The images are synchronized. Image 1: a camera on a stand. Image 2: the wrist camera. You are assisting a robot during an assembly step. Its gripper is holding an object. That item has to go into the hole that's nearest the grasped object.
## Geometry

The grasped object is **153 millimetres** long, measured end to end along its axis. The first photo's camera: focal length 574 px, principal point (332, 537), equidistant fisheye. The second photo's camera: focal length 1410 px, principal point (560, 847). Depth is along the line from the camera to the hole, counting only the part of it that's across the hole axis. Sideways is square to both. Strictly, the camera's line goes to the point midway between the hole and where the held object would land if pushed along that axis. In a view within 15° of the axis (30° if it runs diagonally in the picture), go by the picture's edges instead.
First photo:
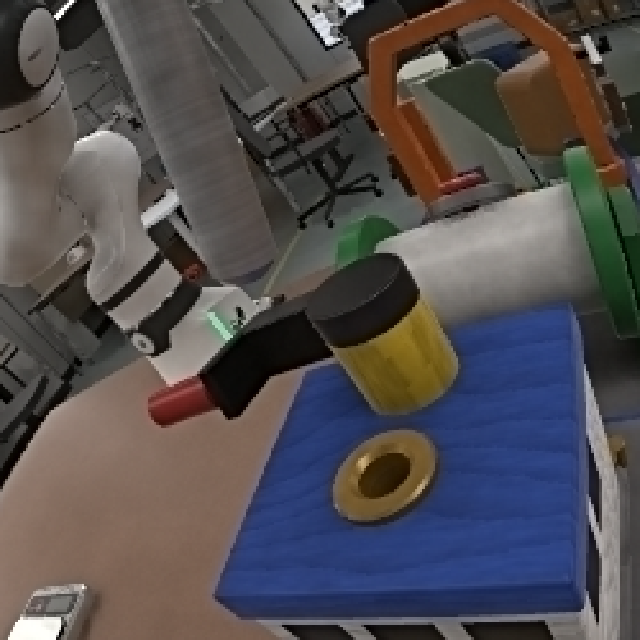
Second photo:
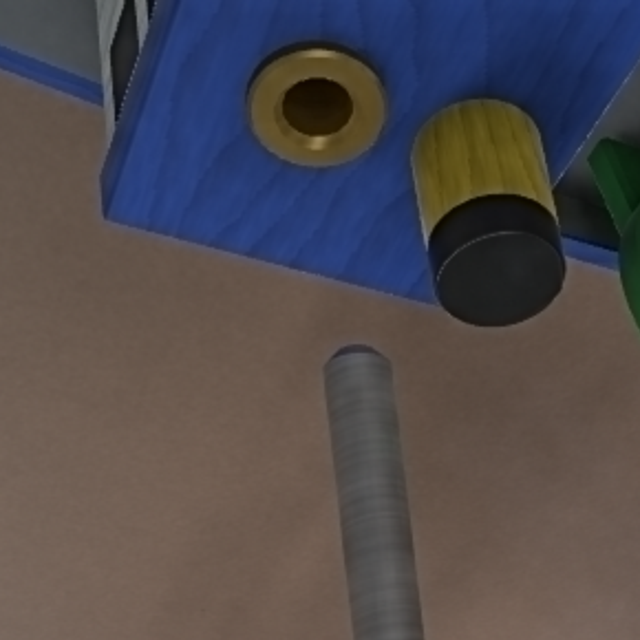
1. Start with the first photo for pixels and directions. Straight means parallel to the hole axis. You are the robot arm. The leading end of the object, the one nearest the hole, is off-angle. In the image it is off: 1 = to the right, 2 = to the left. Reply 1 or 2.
2
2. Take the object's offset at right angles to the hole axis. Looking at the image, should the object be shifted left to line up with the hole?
Yes
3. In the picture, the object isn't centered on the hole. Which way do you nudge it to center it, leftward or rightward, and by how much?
Leftward, 2 mm
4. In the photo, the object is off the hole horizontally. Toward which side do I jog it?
The left side
